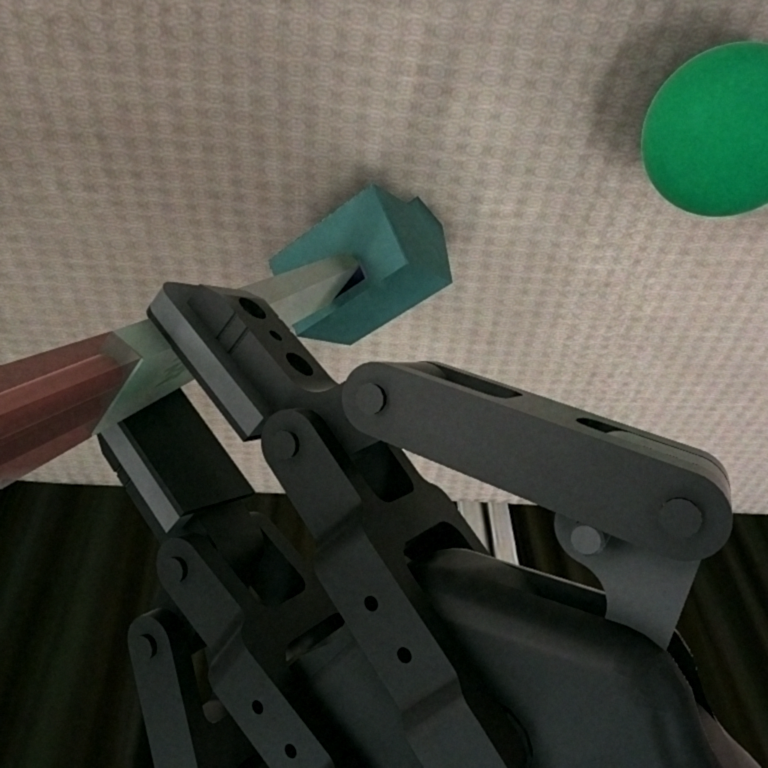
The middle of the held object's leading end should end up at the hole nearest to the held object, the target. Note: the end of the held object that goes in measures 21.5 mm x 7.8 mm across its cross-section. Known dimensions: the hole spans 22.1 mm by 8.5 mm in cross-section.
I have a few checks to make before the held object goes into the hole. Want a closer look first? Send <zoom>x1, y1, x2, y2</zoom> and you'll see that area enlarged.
<zoom>170, 110, 410, 350</zoom>
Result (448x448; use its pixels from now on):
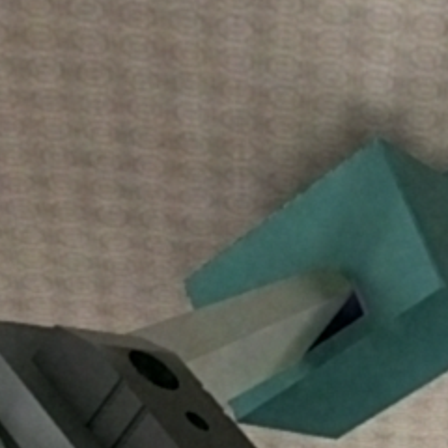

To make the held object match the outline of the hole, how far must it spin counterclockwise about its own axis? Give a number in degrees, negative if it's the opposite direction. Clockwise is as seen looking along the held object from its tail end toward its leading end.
-18.8

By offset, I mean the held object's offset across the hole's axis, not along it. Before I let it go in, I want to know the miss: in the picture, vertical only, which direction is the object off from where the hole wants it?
Up

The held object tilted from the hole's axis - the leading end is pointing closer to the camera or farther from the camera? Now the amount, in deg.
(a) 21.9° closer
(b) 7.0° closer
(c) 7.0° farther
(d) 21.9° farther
d

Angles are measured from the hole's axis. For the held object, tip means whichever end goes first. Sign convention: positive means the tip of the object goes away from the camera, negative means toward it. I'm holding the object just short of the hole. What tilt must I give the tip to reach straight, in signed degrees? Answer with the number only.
-21.9

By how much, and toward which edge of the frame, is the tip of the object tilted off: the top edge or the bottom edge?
12.2° toward the top edge

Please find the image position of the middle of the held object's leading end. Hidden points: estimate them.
(313, 313)

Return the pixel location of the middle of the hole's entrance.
(319, 324)

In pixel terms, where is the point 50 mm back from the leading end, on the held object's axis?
(236, 349)

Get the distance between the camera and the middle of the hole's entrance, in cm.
27.4 cm

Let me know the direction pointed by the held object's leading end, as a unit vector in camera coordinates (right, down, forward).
[0.22, -0.28, 0.93]

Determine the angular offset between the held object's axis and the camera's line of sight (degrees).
18.1°

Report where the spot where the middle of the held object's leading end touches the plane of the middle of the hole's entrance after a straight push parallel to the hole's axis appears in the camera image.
(320, 315)
